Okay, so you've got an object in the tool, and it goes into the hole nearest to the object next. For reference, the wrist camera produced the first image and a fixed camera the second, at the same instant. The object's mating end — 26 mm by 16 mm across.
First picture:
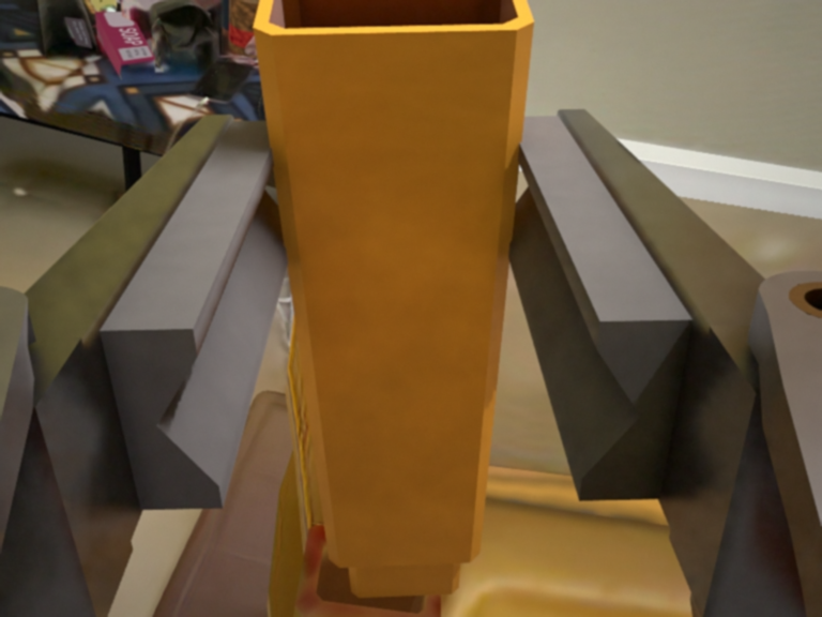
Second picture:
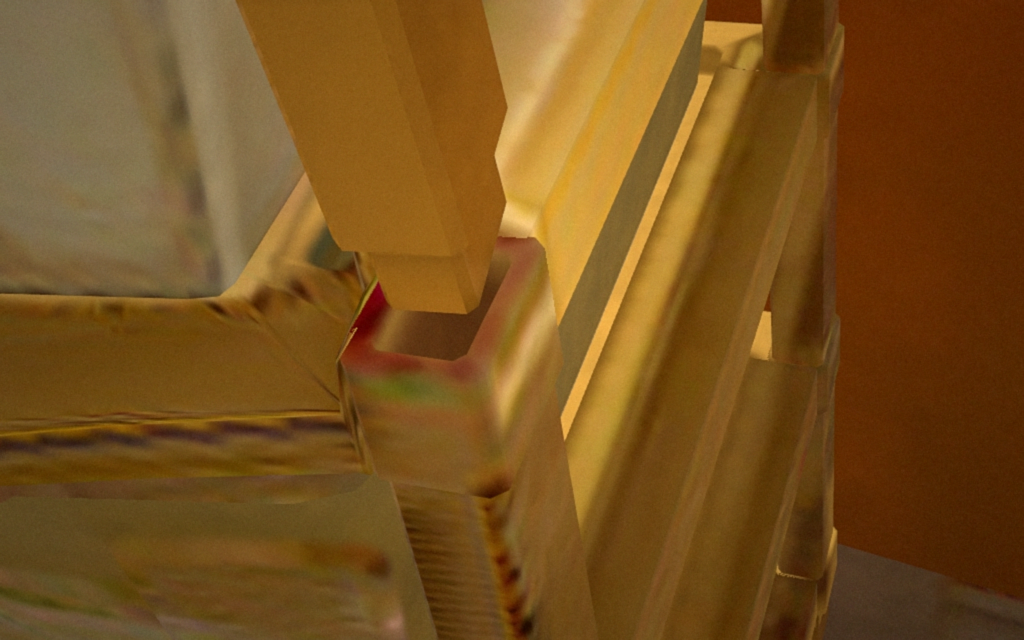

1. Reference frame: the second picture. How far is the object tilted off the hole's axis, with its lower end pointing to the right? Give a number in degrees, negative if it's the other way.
+4

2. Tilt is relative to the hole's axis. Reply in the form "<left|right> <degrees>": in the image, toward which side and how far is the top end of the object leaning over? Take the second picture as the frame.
left 4

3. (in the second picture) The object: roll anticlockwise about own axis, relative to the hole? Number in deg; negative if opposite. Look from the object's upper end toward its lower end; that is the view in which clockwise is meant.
+6

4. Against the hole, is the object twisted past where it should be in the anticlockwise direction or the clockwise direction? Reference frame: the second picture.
anticlockwise

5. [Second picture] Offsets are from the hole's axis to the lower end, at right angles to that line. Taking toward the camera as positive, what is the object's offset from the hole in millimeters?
-6.5 mm

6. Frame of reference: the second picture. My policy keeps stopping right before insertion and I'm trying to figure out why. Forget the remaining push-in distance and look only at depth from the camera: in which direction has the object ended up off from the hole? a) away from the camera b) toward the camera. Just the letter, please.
a

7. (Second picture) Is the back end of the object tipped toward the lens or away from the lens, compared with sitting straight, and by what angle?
Toward the lens, 9°

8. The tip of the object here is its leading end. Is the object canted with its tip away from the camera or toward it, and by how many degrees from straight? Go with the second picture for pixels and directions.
Tip away from the camera, 9°

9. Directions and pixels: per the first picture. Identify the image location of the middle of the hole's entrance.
(373, 575)

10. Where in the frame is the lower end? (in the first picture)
(404, 565)

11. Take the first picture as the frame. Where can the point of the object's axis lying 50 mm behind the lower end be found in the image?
(401, 439)

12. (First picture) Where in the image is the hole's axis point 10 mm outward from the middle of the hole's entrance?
(379, 554)

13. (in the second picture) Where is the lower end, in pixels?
(447, 250)

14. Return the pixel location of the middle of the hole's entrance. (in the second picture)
(443, 300)

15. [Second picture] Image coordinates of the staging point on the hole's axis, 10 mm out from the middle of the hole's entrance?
(433, 255)

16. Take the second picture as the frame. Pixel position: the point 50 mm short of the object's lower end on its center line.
(376, 26)

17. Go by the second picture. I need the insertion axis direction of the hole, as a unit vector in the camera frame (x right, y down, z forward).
[0.14, 0.73, 0.67]

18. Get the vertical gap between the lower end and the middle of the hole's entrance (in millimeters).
5.0 mm

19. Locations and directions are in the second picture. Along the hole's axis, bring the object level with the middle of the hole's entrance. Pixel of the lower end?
(452, 272)

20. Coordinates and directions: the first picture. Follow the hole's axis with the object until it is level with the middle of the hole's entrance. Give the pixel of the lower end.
(401, 575)
